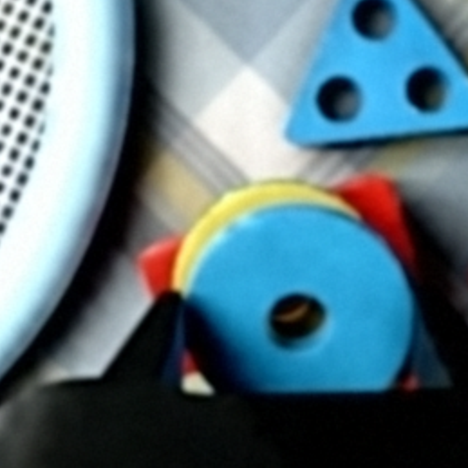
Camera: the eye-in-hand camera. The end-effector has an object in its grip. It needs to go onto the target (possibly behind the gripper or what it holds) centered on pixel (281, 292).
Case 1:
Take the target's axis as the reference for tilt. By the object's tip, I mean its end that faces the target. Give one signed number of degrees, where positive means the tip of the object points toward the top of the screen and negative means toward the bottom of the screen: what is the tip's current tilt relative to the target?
9
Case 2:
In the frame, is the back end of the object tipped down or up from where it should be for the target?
down
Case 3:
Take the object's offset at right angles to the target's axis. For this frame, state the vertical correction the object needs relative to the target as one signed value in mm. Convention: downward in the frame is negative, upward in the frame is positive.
+2.5 mm
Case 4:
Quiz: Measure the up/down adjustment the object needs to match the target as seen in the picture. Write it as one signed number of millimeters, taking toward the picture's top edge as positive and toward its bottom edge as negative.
+2.5 mm
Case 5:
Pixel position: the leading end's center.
[297, 309]
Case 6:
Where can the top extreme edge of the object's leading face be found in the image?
[298, 200]
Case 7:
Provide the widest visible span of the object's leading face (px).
222 px
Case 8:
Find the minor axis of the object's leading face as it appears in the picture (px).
207 px
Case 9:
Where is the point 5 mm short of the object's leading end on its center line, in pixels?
[298, 318]
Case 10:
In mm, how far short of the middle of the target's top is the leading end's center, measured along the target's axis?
Hard to tell from nearly end-on: roughly 0 to 16 mm. A look from the side would help.
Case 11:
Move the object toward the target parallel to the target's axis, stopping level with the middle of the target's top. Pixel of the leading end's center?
[296, 304]
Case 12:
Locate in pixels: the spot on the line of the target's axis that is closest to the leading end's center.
[281, 297]
